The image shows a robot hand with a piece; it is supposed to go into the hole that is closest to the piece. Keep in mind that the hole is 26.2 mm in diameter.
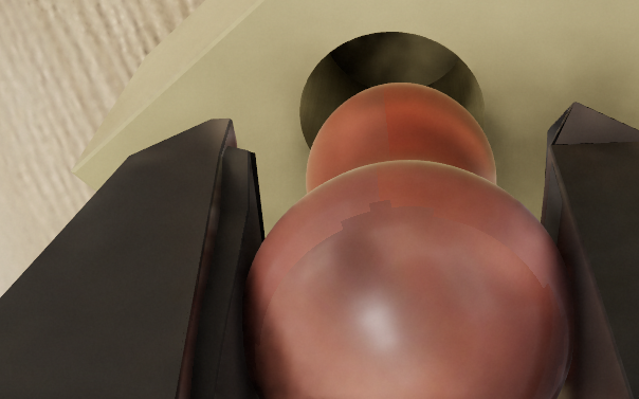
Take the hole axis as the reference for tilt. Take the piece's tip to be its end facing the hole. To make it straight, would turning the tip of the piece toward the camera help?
Yes
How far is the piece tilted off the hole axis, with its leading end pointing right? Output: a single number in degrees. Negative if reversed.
-0.9
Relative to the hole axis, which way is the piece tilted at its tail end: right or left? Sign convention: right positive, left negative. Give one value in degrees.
0.9
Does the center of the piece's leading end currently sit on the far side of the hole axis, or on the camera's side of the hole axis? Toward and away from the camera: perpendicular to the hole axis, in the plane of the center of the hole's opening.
far side
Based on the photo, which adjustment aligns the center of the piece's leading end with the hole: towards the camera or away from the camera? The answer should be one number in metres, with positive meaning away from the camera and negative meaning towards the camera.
-0.0049
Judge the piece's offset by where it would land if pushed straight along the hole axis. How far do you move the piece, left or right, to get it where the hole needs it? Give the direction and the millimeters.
1.3 mm left
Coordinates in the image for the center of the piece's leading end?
(400, 165)
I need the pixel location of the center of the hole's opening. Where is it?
(392, 117)
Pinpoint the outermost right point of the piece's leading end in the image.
(486, 167)
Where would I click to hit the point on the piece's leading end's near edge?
(402, 80)
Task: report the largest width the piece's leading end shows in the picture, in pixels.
172
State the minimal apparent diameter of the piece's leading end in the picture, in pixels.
164
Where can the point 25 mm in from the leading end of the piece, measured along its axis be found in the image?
(403, 229)
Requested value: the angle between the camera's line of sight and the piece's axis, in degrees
16.3
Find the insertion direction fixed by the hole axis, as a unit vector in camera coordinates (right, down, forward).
[0.02, -0.51, 0.86]
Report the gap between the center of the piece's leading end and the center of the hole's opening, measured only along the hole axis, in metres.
0.0048
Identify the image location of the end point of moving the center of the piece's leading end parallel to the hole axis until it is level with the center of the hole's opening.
(400, 147)
